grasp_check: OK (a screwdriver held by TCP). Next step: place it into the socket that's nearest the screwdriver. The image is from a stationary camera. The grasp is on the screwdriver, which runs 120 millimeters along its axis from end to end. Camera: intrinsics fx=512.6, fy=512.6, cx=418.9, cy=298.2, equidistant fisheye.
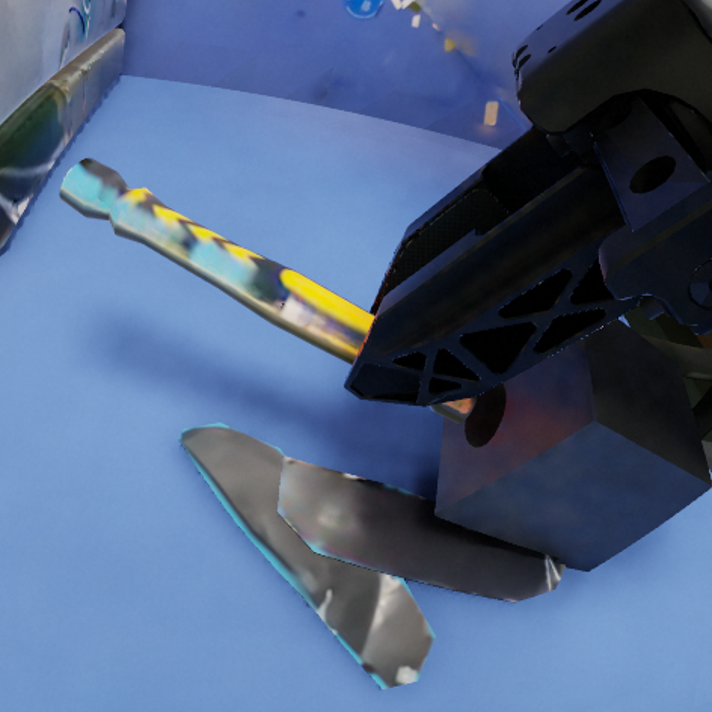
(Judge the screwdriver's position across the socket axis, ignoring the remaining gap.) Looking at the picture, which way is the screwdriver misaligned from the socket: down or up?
Up

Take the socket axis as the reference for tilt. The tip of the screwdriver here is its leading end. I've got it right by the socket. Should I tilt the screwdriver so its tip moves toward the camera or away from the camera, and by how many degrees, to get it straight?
Tip away from the camera, 2°

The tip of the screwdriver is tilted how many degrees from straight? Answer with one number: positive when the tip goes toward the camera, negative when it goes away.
+2°

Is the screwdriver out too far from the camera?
No

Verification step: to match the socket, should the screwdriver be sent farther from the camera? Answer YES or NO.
YES
